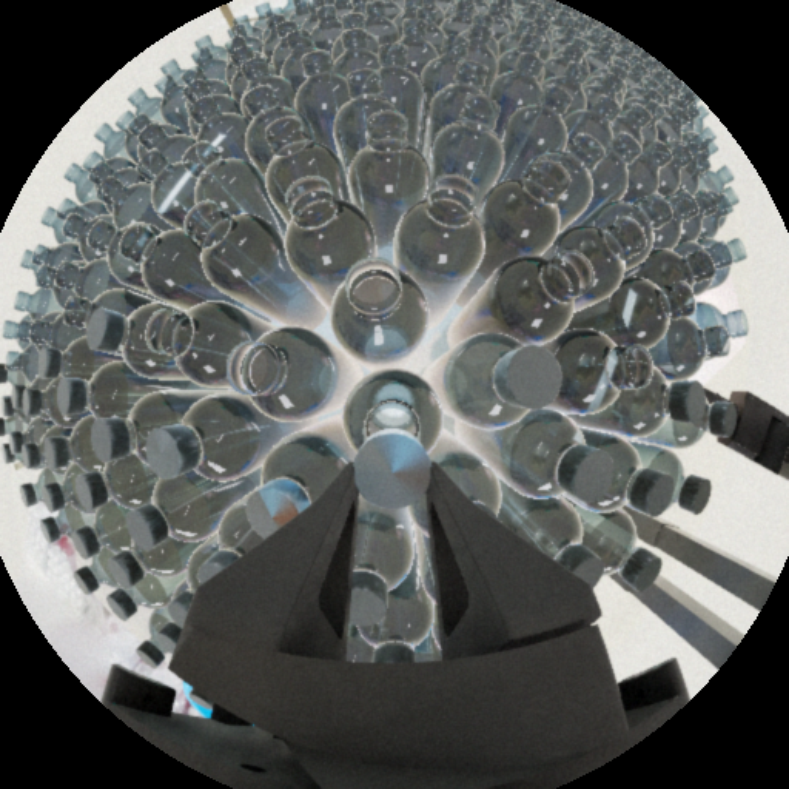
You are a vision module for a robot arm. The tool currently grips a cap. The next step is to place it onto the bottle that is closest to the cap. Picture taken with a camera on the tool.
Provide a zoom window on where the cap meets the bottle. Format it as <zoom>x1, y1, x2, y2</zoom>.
<zoom>250, 360, 460, 570</zoom>
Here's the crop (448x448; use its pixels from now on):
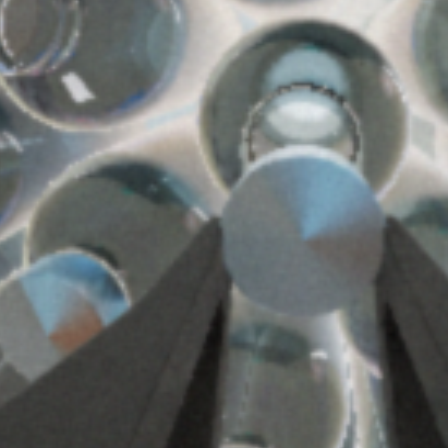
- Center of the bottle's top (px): (301, 153)
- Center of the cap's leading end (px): (302, 218)
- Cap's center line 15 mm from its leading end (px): (302, 237)
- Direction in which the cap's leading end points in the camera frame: [-0.01, 0.01, 1.00]
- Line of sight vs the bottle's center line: 8°
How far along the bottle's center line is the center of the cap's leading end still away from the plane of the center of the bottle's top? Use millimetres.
Hard to tell when looking along the axis: probably 3 to 16 mm. A side view would settle it.
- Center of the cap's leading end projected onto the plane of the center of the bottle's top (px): (302, 212)
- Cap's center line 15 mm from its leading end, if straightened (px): (301, 239)
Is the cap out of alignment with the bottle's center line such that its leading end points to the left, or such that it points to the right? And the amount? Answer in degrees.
Left, 1°
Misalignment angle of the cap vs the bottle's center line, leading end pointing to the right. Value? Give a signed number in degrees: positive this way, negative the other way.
-1
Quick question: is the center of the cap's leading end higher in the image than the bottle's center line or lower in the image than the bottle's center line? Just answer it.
Lower
